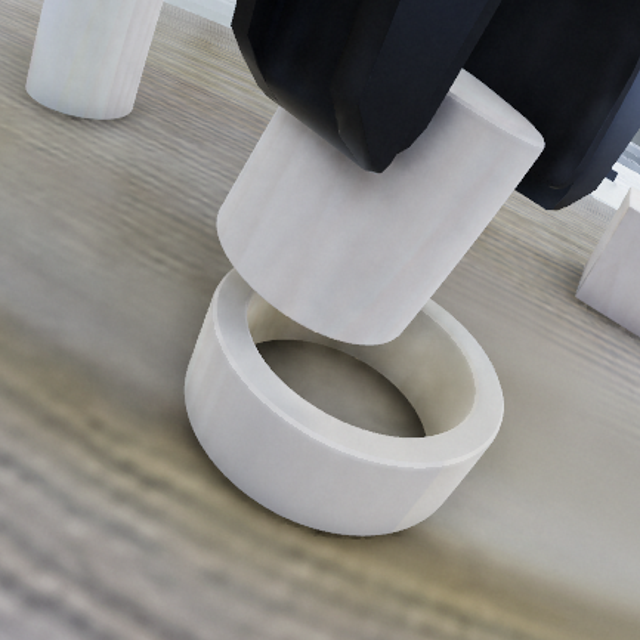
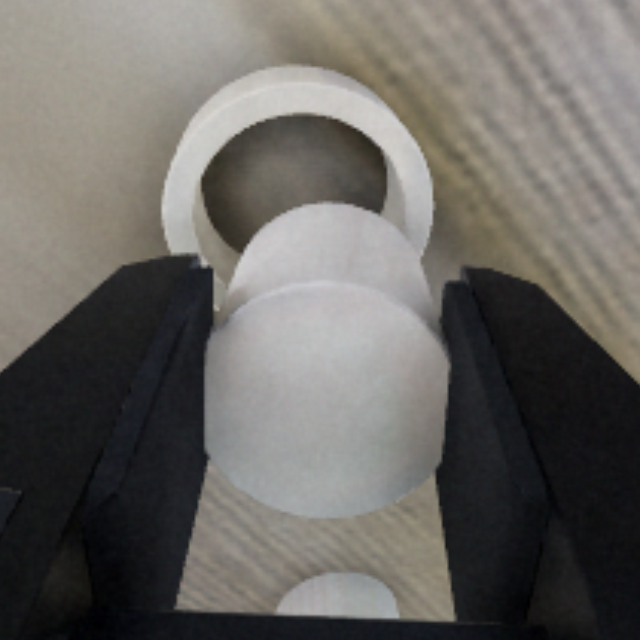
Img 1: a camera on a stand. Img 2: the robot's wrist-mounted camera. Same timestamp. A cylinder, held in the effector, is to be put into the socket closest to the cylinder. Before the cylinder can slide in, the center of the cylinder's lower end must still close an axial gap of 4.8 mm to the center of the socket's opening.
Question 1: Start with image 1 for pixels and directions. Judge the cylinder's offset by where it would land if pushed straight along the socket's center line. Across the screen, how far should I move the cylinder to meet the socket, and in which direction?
10.7 mm to the right

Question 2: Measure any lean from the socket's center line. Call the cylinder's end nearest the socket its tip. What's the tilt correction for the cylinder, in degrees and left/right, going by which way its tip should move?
9.4° right

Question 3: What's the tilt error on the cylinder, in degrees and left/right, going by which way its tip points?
9.4° left

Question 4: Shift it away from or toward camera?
Toward

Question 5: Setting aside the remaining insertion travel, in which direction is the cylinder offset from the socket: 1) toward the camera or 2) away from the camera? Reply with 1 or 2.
2
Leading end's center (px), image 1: (314, 264)
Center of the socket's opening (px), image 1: (367, 340)
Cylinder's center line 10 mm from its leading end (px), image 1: (354, 206)
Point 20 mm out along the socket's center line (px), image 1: (434, 212)
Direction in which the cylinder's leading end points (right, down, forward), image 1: [-0.49, 0.77, 0.41]
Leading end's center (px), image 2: (329, 294)
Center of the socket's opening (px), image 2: (301, 219)
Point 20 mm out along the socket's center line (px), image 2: (311, 281)
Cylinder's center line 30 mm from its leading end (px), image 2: (324, 404)
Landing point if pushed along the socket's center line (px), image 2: (326, 279)
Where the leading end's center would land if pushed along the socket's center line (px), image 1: (302, 292)

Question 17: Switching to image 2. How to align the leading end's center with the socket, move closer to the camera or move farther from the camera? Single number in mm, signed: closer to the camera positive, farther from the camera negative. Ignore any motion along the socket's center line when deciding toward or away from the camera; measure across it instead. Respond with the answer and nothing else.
11.2

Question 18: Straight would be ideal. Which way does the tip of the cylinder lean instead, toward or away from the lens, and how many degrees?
Away from the lens, 7.5°
